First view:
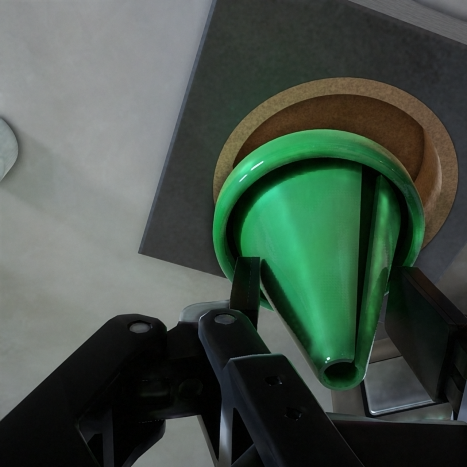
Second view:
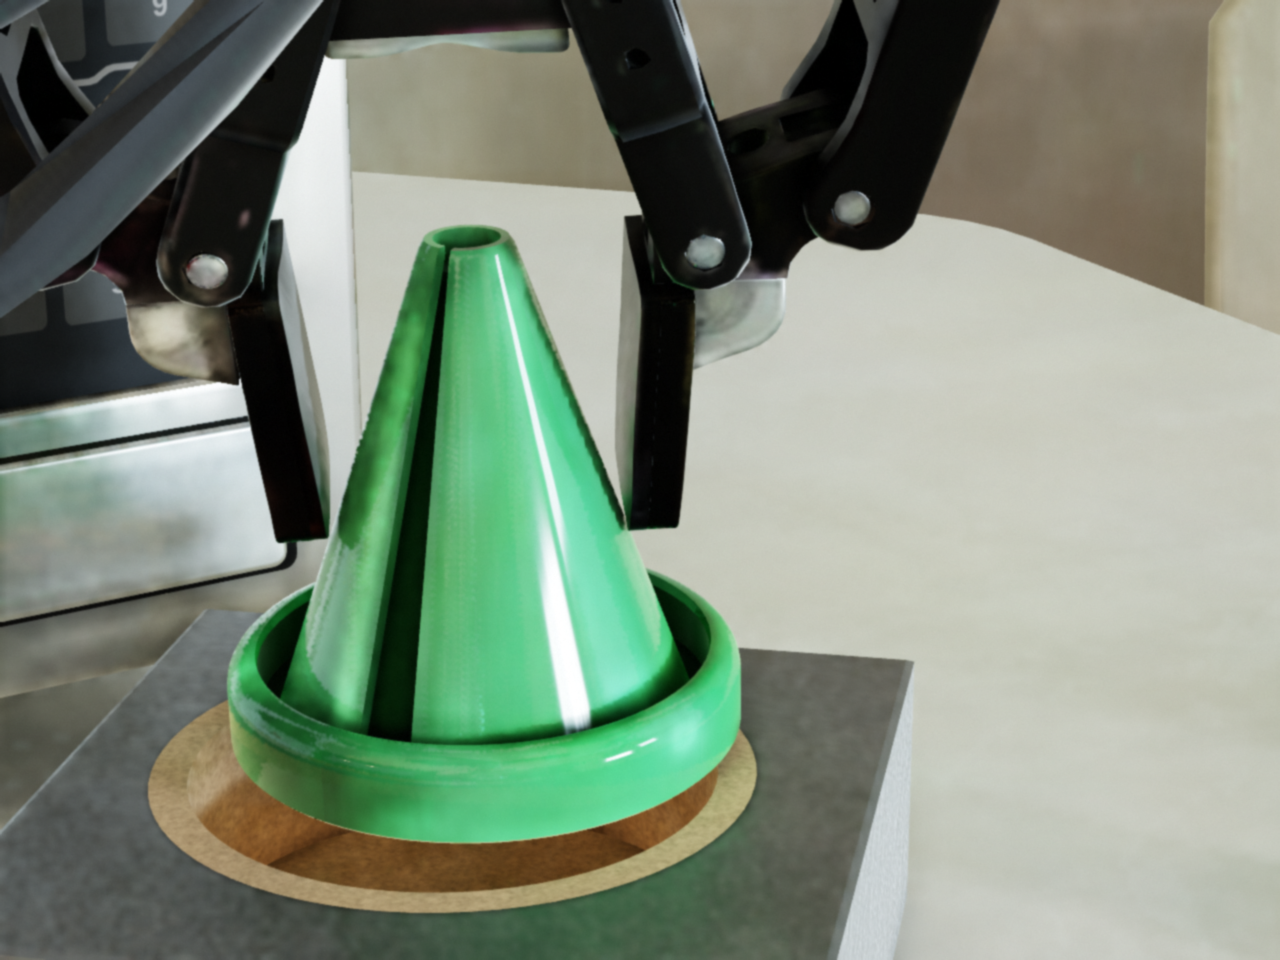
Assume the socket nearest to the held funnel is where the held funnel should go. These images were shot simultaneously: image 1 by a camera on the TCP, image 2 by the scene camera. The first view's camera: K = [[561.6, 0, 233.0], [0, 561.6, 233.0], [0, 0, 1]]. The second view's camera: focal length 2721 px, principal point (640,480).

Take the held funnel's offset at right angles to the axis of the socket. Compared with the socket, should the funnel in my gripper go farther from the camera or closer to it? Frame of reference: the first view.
It should go closer to the camera.
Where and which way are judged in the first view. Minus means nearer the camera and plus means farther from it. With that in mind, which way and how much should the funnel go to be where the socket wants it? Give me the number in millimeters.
-9.4 mm
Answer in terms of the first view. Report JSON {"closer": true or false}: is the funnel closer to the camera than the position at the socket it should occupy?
{"closer": false}
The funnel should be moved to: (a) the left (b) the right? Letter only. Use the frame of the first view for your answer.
b
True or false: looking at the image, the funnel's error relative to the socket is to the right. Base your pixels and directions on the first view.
False
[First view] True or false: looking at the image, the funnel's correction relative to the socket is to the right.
True
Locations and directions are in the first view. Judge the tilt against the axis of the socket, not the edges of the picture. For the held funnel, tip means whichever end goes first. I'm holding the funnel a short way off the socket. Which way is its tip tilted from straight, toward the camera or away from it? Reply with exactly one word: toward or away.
away
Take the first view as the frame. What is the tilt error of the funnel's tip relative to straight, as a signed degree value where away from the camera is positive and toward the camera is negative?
+2°
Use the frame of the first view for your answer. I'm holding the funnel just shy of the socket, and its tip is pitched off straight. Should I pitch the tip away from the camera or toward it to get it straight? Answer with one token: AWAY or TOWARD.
TOWARD
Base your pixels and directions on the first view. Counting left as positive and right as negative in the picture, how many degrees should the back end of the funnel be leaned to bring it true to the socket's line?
2°
